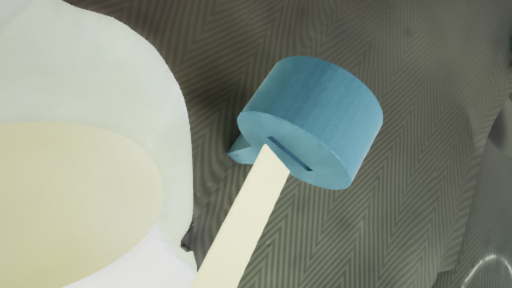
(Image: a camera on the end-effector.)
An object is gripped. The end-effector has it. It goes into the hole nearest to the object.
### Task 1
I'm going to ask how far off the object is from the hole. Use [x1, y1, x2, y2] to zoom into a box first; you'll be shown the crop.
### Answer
[120, 28, 380, 288]
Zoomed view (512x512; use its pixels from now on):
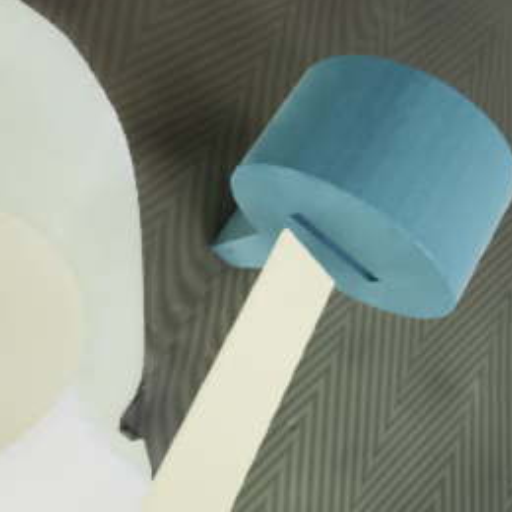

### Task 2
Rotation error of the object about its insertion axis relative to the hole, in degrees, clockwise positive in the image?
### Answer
+24.3

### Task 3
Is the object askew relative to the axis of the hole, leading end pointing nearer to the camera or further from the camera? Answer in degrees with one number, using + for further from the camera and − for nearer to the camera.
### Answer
4.0

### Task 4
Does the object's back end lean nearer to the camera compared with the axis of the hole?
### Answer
Yes

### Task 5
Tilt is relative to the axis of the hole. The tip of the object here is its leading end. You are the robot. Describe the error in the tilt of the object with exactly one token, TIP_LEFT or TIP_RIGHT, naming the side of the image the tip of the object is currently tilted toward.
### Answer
TIP_LEFT

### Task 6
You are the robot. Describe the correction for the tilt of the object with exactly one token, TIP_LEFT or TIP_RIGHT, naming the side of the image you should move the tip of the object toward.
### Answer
TIP_RIGHT
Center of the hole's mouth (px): (335, 248)
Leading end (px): (311, 256)
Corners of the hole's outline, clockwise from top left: (288, 215), (298, 212), (381, 281), (368, 281)
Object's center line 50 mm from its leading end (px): (218, 445)
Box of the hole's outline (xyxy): [288, 212, 381, 281]
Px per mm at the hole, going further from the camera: 1.3
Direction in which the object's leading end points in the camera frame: [0.44, -0.82, 0.37]
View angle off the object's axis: 68.6°
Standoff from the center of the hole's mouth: 5.1 mm
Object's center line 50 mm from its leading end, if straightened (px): (199, 433)
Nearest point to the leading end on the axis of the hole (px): (325, 264)
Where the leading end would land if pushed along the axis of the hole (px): (321, 240)
